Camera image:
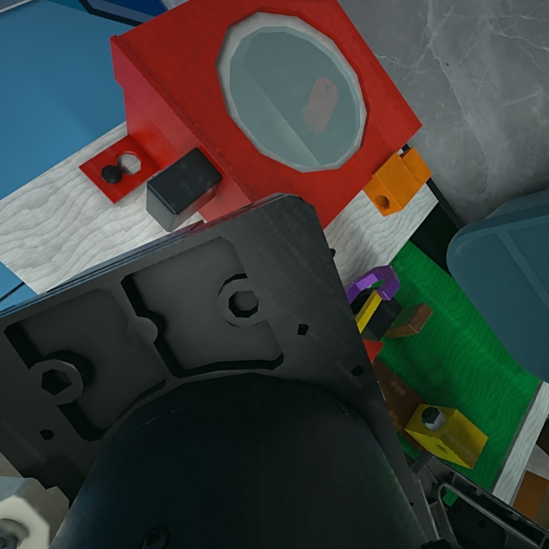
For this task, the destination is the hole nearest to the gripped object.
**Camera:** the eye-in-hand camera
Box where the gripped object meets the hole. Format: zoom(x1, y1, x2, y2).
zoom(320, 190, 420, 290)
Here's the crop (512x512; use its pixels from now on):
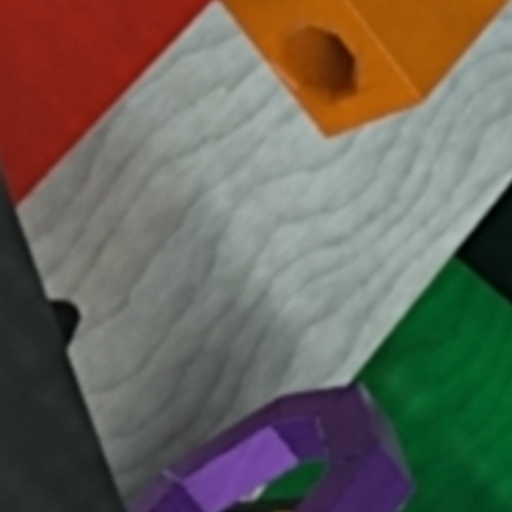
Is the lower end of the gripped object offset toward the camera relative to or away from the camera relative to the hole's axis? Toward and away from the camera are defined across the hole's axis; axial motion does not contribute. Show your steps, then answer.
Leading end at x=72, y=311, hole at x=315, y=63
Gap along the axis ≈ 46.9 mm
Pushed straight in, it lands at x=298, y=62
Its miss has a component of 9.8 px away from the camera
Scale that way ≈ 5.79 px/mm
Offset = 9.8 / 5.79 = 1.7 mm
Answer: away
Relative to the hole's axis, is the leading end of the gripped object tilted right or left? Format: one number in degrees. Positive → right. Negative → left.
12
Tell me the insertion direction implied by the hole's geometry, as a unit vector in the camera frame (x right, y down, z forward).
[0.65, -0.68, 0.33]
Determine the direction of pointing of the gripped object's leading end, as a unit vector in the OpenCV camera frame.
[0.77, -0.48, 0.42]
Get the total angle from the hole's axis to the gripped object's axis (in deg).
14
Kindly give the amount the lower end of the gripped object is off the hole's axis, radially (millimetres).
2.4
